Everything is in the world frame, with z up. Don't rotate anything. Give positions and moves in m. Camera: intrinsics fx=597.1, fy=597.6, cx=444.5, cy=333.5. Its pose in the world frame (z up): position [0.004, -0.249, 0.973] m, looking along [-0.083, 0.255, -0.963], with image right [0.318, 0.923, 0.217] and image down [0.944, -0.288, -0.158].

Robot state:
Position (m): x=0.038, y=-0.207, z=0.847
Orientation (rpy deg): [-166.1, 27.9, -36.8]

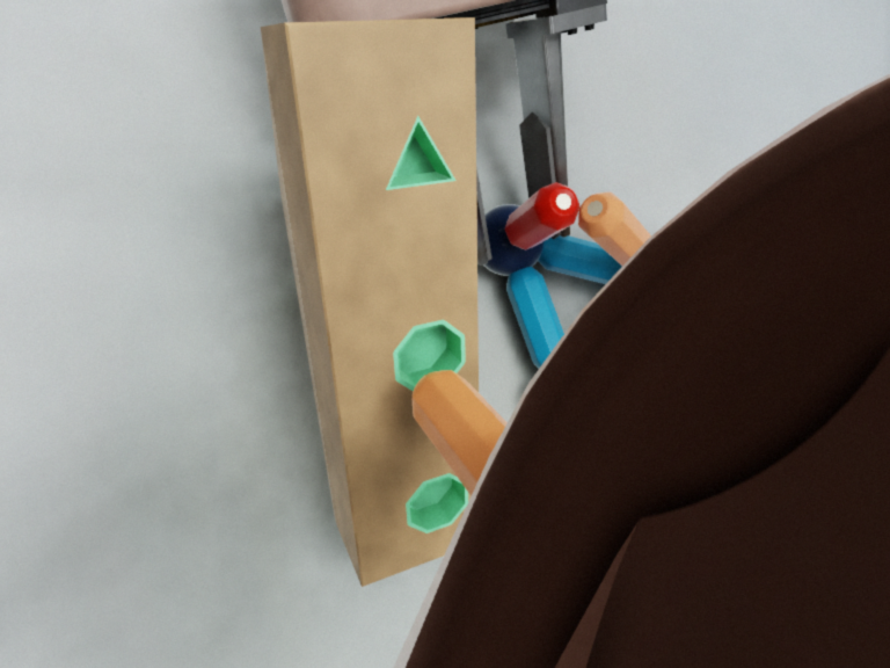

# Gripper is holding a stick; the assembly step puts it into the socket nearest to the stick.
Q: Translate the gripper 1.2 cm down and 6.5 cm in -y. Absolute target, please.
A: x=0.038, y=-0.272, z=0.835
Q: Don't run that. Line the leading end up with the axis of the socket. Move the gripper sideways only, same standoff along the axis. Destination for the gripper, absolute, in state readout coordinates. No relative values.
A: x=0.037, y=-0.201, z=0.847
